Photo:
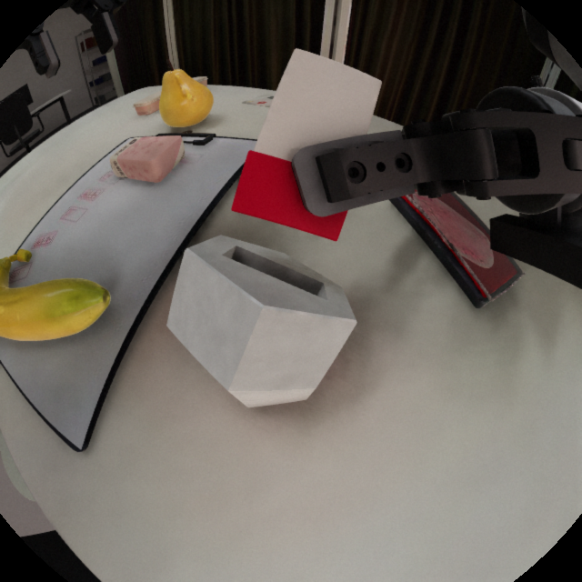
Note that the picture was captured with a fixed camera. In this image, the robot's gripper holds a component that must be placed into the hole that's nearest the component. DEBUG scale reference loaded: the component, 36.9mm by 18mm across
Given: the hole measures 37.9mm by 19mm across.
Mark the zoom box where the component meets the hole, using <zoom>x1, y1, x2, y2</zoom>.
<zoom>60, 0, 420, 360</zoom>
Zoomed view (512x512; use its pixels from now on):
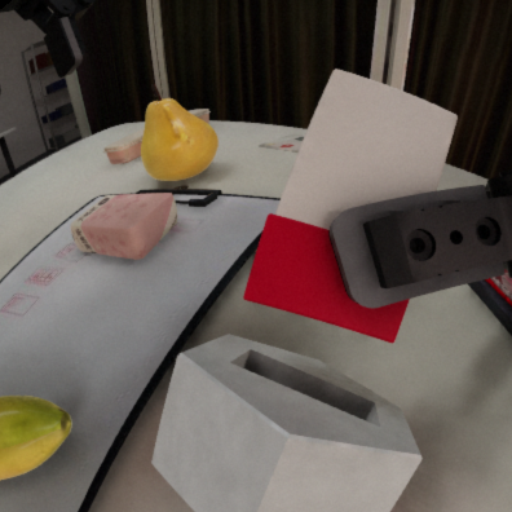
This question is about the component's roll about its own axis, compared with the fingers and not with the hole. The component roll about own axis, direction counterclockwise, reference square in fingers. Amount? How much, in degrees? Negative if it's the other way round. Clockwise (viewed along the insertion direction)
-3
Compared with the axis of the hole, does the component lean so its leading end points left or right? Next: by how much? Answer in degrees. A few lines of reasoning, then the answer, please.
Leading end at (318, 316)
50 mm back along its center line: (377, 138)
If it were straight, that would be at (397, 146)
The difference has a component of 20.6 px left
At about 3.96 px/mm, that's 20.6 / 3.96 = 5.2 mm
Its rear end leans asin(5.2 / 50) = 6° that way, so its leading end points right
Answer: right, 6 degrees
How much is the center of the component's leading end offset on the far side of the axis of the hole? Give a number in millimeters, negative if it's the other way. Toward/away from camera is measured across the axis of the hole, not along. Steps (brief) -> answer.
Leading end at (318, 316), hole at (309, 384)
Gap along the axis ≈ 16.1 mm
Pushed straight in, it lands at (293, 373)
Its miss has a component of 4.1 px away from the camera
Scale that way ≈ 1.03 px/mm
Offset = 4.1 / 1.03 = 4.0 mm
Answer: 4.0
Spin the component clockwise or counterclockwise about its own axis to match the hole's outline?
clockwise
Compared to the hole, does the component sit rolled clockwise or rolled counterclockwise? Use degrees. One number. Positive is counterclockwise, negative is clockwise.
8
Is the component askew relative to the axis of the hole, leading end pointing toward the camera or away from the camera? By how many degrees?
away, 1 degree
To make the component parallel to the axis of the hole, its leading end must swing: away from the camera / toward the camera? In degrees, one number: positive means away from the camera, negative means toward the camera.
-1
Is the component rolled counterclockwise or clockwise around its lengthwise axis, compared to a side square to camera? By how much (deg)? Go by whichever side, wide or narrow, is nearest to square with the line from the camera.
counterclockwise, 5 degrees
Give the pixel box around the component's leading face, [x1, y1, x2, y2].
[242, 295, 394, 344]
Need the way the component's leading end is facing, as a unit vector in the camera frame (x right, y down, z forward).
[-0.30, 0.89, 0.34]
